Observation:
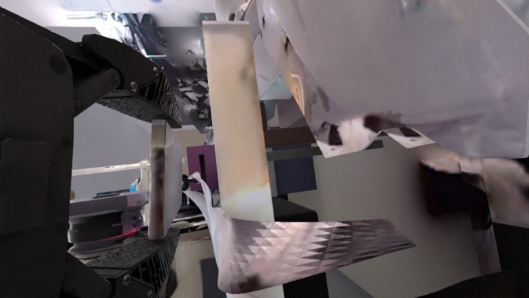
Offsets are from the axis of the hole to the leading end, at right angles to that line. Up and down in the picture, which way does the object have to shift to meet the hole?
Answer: Up
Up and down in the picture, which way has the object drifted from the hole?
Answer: Down
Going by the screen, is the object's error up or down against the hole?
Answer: The error is down on the screen.
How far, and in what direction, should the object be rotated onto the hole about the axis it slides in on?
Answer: 5.9 degrees counterclockwise
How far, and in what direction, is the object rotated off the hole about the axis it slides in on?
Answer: 5.9 degrees clockwise
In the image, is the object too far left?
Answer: Yes
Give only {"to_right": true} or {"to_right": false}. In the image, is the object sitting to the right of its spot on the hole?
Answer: {"to_right": false}
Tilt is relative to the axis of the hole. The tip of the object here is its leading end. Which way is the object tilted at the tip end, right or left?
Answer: Left
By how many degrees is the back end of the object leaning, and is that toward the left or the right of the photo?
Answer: 4.4°, toward the right.
